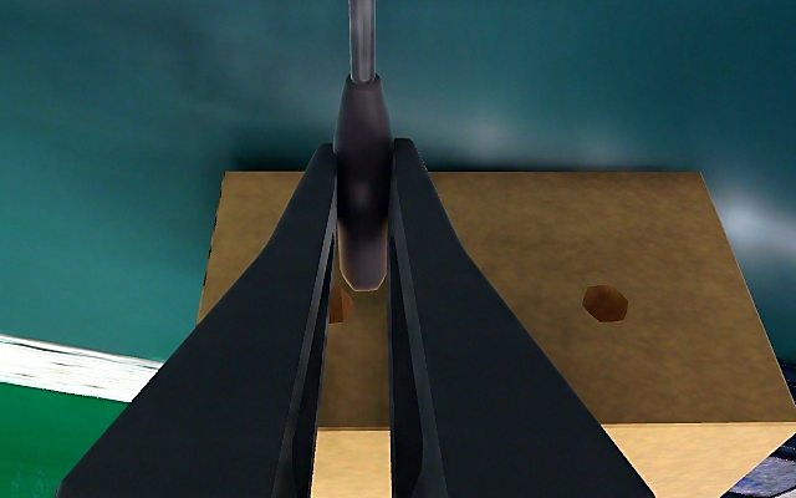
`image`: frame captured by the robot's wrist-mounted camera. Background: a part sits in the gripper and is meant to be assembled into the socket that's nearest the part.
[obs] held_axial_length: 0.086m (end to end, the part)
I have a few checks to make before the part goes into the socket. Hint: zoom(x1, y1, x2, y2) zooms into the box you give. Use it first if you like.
zoom(270, 140, 520, 390)
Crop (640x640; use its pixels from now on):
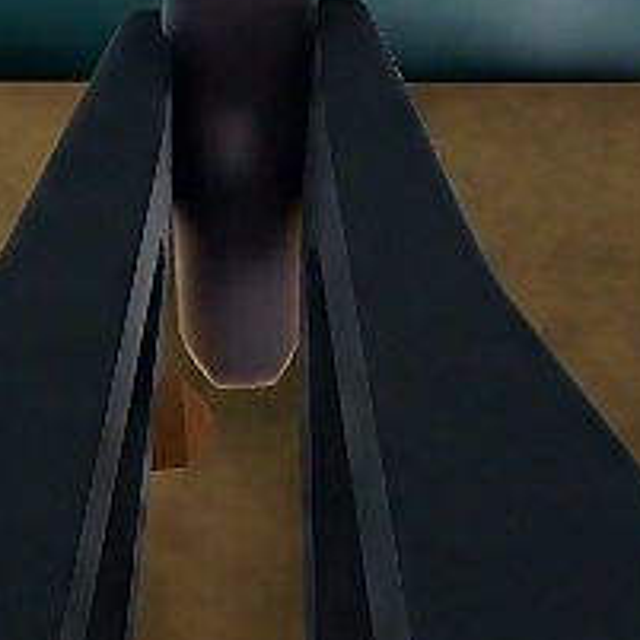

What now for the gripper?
Shift the part 8.0 mm left and 0.9 mm away from the camera. Then guide it straight in.
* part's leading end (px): x=242, y=353
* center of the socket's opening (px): x=152, y=422
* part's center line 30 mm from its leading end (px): x=241, y=106
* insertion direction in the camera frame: [-0.03, 0.62, 0.79]
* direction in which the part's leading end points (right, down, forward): [-0.03, 0.61, 0.79]
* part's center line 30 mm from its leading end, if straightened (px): x=237, y=104
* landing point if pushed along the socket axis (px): x=244, y=425
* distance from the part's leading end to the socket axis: 8.1 mm
